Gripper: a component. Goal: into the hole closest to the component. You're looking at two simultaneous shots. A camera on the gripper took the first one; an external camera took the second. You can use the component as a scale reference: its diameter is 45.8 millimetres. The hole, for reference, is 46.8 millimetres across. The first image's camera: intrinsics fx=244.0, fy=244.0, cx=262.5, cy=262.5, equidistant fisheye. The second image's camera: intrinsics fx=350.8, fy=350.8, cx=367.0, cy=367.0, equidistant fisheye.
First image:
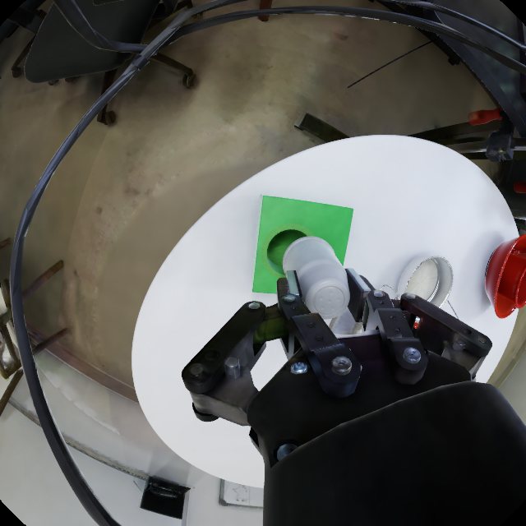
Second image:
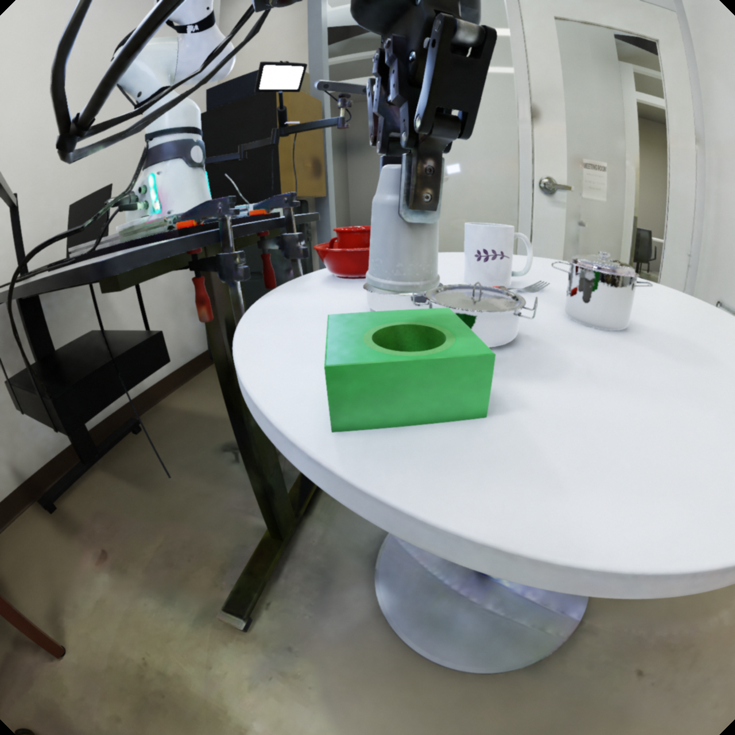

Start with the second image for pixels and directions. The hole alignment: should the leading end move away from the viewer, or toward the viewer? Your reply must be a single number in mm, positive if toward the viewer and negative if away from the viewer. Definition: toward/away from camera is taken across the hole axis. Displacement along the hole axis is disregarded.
9

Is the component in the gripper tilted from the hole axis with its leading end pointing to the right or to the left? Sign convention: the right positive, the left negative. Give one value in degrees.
-3

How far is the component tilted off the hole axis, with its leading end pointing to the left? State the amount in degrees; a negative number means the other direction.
3

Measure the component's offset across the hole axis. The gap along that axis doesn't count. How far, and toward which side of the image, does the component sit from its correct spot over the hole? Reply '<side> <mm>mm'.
left 4mm

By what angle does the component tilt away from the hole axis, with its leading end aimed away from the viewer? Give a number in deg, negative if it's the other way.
4

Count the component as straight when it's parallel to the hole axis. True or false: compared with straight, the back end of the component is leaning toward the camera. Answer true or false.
true
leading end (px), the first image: (309,261)
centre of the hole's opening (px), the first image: (290,253)
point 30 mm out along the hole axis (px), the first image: (296,262)
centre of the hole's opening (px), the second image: (409,336)
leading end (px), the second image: (402,281)
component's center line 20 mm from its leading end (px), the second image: (403,250)
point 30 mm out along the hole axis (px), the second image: (409,290)
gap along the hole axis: 33 mm
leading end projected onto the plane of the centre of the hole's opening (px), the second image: (403,331)
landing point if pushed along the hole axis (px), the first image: (300,251)

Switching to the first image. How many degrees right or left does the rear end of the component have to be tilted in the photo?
5° right.
